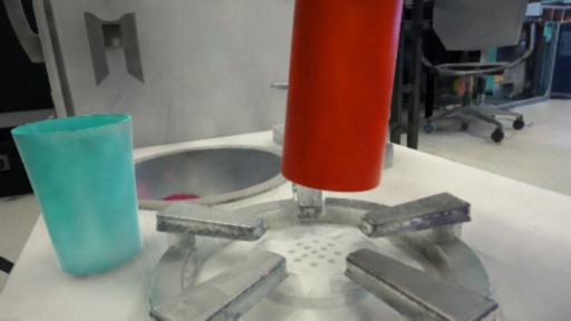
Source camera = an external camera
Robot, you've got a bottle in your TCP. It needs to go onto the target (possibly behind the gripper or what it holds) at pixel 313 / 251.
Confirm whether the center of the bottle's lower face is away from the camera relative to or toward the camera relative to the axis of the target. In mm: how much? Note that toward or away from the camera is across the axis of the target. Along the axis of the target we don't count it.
toward, 10.7 mm
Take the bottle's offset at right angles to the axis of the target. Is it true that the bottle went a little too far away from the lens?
No
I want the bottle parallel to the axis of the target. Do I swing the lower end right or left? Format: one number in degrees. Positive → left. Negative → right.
-7
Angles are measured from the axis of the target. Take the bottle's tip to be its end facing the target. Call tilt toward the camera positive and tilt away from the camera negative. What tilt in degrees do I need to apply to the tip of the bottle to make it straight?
-4°
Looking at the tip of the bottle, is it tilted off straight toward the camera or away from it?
Toward
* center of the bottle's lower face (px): (329, 178)
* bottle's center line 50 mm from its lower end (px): (345, 32)
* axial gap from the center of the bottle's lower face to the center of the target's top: 35.5 mm
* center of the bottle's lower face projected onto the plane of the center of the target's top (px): (331, 265)
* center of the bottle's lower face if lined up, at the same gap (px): (310, 169)
